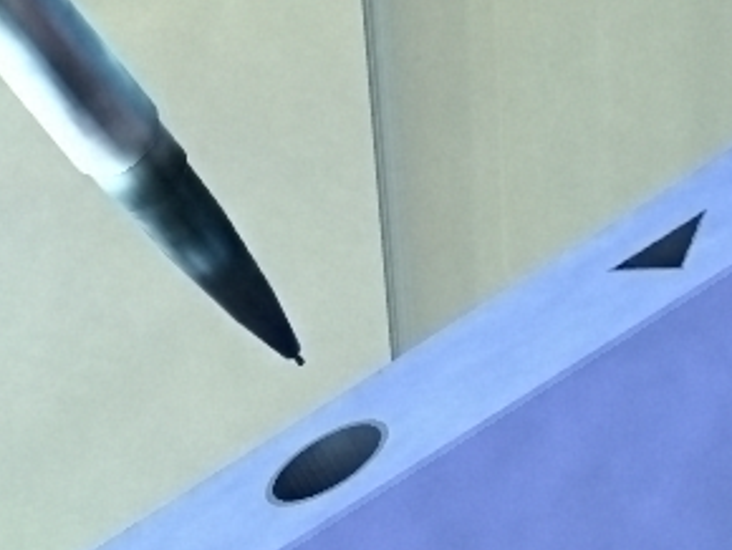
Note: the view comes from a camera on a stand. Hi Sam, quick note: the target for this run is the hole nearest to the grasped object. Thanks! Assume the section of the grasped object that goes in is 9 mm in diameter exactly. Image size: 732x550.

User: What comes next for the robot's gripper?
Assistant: Swing the grasped object's rear end 6 degrees to the right and 13 degrees away from the viewer, pivoting on its leading end. Move the grasped object 3 mm to the left and 3 mm away from the viewer. Then push it straight in.
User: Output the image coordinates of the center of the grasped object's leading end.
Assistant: (301, 363)
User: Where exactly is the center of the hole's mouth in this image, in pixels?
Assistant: (326, 462)
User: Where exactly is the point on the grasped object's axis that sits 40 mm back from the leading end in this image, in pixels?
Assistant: (57, 62)
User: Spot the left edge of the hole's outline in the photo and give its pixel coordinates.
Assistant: (272, 496)
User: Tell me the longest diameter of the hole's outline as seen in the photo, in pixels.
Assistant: 124 px
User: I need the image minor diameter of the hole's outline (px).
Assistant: 47 px
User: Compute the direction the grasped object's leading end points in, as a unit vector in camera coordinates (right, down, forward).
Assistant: [0.54, 0.65, 0.54]
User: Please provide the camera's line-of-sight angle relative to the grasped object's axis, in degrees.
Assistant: 56 degrees
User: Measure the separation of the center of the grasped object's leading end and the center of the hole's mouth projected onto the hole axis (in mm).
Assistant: 11 mm
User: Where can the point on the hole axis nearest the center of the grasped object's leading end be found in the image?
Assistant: (268, 369)
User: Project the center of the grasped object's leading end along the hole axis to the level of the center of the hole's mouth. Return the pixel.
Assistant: (359, 457)
